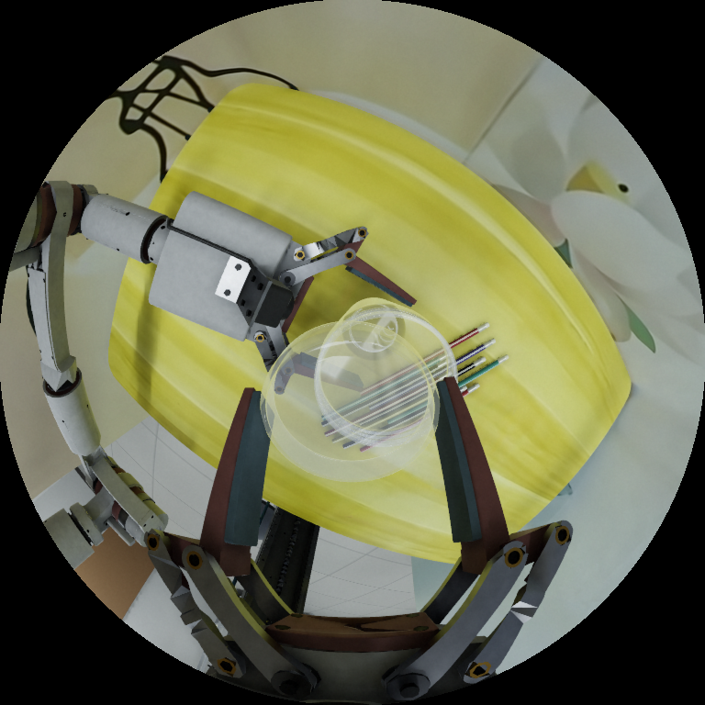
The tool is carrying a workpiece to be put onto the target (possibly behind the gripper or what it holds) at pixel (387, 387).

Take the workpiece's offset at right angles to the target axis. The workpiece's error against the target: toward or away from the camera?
Away
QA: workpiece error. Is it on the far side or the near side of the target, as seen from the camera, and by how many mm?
Far side, 4.6 mm
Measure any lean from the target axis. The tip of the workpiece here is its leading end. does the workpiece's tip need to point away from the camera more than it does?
yes
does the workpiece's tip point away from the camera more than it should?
no
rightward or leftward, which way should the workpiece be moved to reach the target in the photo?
rightward
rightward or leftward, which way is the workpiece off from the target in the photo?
leftward
